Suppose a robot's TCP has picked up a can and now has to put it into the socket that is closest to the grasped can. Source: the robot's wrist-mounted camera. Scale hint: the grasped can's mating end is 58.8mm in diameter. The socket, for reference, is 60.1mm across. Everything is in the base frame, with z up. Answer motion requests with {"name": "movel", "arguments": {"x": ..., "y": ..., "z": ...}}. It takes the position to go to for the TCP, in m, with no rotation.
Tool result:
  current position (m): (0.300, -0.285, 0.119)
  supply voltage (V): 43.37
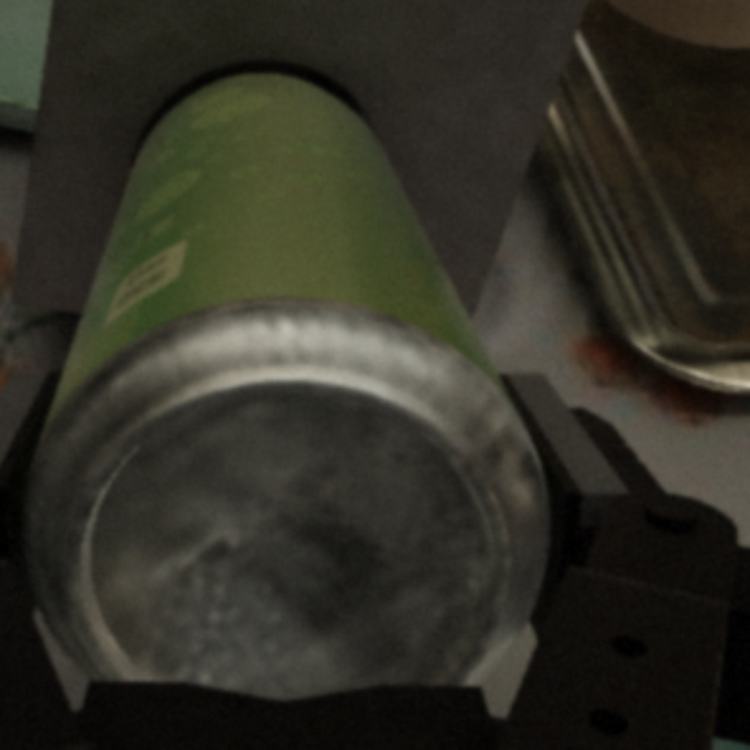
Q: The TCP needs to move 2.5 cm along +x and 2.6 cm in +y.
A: {"name": "movel", "arguments": {"x": 0.325, "y": -0.259, "z": 0.119}}
